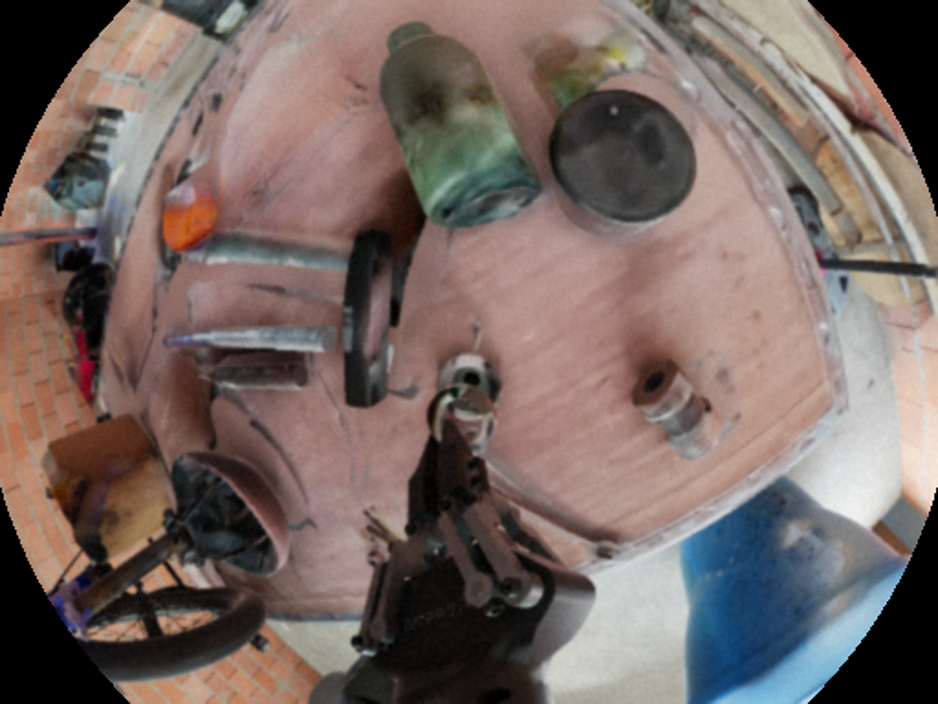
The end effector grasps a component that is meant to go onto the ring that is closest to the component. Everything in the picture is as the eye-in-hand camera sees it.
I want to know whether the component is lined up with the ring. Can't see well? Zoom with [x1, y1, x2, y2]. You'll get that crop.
[350, 320, 540, 510]
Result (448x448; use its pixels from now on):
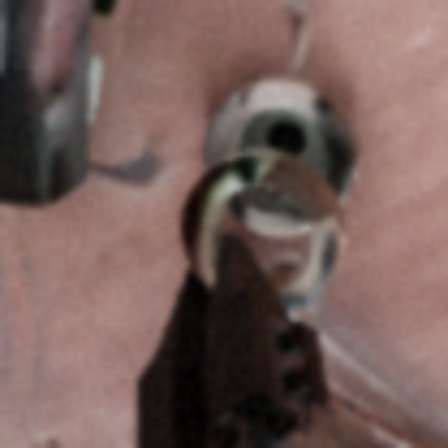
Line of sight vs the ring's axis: 23°
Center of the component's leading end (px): (269, 226)
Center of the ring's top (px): (276, 162)
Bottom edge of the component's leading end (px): (268, 299)
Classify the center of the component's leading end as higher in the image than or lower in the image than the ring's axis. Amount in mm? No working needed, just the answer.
Lower, 14 mm
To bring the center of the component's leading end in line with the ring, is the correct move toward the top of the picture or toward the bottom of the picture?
Up
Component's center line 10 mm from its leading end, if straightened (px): (258, 242)
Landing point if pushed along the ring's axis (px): (275, 217)
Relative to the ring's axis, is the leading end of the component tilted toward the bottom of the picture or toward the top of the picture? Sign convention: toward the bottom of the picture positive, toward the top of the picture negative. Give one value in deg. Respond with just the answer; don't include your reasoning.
5
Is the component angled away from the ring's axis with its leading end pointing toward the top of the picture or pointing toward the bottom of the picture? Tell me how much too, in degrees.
Down, 5°
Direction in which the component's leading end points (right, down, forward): [0.27, -0.10, 0.96]
